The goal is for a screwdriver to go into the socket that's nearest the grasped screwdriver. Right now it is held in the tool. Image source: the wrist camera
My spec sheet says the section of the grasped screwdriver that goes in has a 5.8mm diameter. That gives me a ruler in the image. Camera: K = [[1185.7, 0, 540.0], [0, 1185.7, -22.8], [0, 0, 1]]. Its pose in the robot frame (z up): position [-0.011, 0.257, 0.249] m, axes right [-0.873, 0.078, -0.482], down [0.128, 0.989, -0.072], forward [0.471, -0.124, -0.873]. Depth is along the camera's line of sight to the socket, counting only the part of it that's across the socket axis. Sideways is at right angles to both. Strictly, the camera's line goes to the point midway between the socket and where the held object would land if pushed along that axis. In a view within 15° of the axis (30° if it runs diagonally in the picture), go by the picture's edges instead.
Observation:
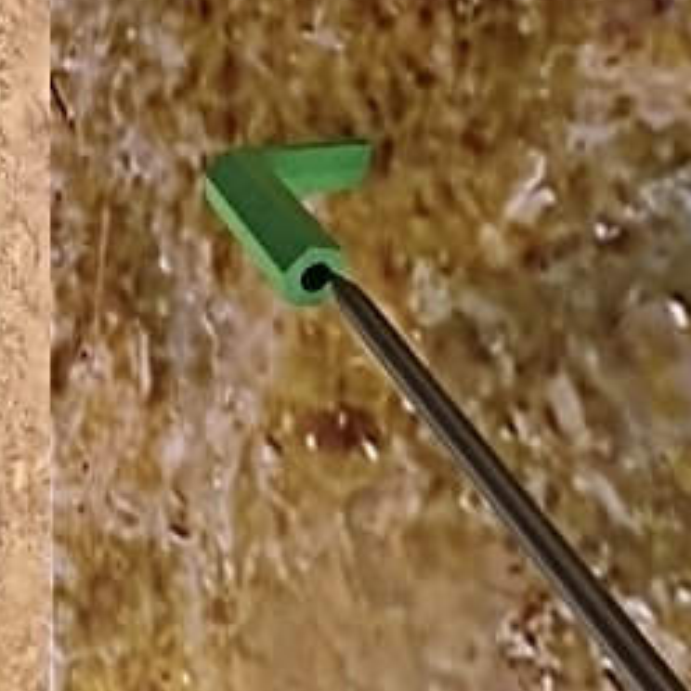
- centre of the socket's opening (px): (315, 277)
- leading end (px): (329, 272)
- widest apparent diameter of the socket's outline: 34 px
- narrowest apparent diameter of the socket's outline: 25 px
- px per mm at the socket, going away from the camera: 4.0
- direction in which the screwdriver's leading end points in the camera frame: [-0.59, -0.41, 0.70]
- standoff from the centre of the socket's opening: 3.6 mm
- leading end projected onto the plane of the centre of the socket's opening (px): (322, 263)
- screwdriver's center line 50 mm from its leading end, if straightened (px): (460, 426)
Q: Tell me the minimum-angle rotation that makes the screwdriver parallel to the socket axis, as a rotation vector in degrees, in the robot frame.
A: [5, 4, 6]
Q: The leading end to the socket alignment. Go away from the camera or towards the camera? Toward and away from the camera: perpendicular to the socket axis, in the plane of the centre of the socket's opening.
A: away
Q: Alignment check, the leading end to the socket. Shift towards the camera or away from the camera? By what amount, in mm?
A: away, 1.5 mm
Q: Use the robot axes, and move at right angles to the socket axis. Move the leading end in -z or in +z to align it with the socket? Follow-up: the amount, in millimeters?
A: +z, 0.3 mm
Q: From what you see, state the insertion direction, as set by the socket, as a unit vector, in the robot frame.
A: [0.81, -0.43, -0.39]
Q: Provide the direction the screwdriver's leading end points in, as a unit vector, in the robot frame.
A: [0.79, -0.54, -0.30]
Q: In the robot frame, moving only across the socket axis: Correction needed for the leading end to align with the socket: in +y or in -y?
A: +y
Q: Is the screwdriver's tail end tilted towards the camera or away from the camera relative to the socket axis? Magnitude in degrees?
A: away, 8.2°
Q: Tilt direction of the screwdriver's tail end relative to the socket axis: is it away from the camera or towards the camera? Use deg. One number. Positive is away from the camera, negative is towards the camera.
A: +8.2
